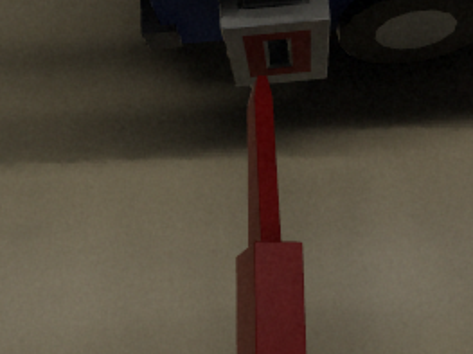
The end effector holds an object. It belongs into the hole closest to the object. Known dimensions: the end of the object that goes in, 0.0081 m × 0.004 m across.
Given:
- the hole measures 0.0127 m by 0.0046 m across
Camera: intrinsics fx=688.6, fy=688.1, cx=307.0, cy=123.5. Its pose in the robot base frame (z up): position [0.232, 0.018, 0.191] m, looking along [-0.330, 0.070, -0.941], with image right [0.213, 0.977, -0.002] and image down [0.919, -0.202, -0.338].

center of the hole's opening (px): (278, 54)
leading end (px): (259, 80)
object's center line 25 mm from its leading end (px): (261, 193)
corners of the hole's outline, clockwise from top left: (265, 41), (289, 39), (290, 65), (268, 67)
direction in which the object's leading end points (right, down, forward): [-0.04, -0.95, 0.32]
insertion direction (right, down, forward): [-0.10, -0.94, 0.32]
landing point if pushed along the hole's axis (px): (257, 55)

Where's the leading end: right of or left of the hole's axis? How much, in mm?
4.6 mm left

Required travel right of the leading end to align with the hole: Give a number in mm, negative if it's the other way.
4.6

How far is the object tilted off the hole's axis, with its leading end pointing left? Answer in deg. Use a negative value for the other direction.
-3.4

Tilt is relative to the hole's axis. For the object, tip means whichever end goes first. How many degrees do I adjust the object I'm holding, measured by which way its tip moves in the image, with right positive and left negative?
-3.4°

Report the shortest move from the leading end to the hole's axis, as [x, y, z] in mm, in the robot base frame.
[0.5, 4.5, -0.2]

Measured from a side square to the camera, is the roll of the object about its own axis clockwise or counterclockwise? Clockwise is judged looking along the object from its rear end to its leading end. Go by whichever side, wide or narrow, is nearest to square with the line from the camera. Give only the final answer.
clockwise

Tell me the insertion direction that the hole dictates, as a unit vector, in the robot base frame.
[-0.99, 0.12, 0.01]

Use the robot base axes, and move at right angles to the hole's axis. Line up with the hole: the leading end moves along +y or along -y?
+y

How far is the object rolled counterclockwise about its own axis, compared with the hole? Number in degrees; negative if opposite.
-15.5

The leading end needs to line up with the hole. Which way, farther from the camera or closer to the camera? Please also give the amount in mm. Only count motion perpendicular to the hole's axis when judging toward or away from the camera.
0.1 mm farther
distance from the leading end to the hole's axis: 4.6 mm
